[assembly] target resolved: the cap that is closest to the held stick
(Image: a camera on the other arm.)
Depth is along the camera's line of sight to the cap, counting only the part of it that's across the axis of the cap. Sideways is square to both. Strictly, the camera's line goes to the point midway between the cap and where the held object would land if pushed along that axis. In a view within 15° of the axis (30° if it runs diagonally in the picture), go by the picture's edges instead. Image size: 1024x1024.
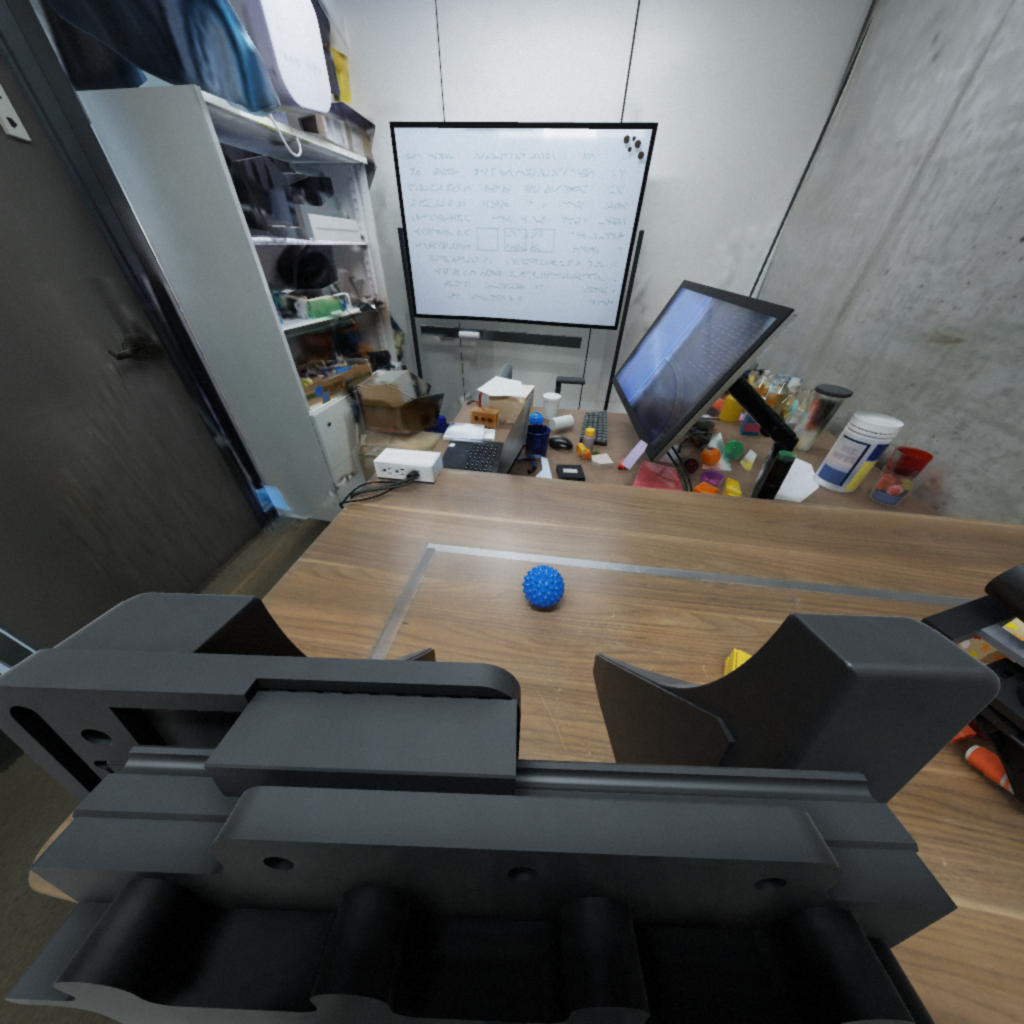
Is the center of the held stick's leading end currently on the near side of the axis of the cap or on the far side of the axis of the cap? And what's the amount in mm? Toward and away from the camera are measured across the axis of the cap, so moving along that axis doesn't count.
Unclear from this view: somewhere between 22.0 mm to the near side and 9.0 mm to the far side. I'd look again from closer, or from another side.
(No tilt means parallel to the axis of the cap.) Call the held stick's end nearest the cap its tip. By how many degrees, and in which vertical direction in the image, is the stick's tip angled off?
19° down
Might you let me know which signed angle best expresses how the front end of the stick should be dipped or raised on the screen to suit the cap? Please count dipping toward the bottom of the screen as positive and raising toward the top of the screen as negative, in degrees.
-19°
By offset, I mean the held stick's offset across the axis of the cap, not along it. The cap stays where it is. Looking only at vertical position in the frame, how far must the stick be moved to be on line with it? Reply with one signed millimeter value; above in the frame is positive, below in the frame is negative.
+4.5 mm
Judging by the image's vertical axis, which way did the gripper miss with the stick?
Down
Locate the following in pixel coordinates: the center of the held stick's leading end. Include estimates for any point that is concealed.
[971, 752]
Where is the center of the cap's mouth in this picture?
[963, 738]
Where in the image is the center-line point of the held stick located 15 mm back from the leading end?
[991, 765]
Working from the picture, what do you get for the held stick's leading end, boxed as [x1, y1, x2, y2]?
[963, 744, 978, 759]
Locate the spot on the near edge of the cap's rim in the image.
[962, 737]
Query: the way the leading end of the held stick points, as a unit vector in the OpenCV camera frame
[-0.20, -0.26, 0.94]
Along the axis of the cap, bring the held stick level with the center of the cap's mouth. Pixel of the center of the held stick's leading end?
[958, 739]
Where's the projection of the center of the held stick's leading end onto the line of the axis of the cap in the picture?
[976, 750]
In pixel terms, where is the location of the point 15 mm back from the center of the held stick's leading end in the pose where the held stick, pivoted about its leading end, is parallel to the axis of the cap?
[987, 768]
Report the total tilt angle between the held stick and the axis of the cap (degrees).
23°
